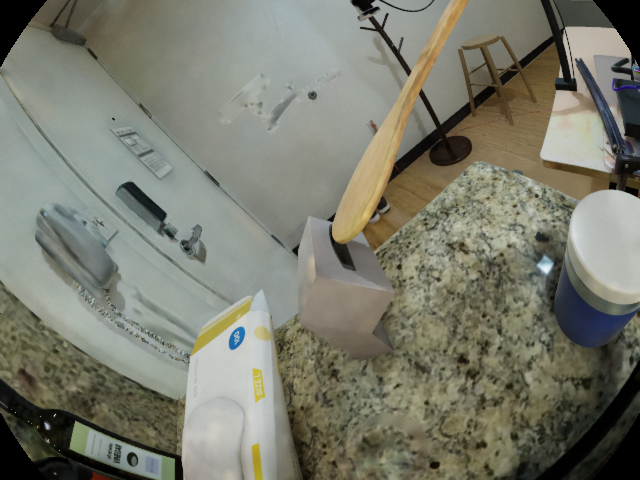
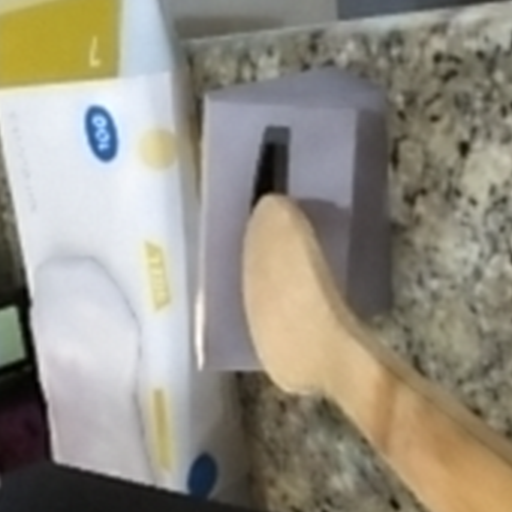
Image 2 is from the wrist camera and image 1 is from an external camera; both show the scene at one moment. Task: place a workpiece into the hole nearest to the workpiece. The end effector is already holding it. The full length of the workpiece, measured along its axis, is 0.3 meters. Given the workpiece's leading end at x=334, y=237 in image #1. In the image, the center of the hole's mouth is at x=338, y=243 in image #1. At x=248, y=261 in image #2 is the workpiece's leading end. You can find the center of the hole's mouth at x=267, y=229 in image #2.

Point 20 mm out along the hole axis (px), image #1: x=347, y=220
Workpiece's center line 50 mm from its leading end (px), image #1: x=367, y=177
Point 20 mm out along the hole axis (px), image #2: x=274, y=241
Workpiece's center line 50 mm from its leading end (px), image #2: x=287, y=299
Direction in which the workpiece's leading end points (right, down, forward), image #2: [-0.33, -0.21, 0.92]
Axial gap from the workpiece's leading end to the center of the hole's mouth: 8.0 mm
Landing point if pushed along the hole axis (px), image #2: x=246, y=256
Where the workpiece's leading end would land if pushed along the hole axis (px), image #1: x=331, y=247

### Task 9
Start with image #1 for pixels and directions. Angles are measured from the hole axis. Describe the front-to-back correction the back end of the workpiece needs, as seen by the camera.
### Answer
Leaning toward the camera

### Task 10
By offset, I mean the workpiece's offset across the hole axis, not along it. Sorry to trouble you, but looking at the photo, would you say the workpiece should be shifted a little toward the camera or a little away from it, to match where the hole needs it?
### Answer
away

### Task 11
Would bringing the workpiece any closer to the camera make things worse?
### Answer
Yes

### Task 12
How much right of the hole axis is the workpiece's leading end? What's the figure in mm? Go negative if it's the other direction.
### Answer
-4.3
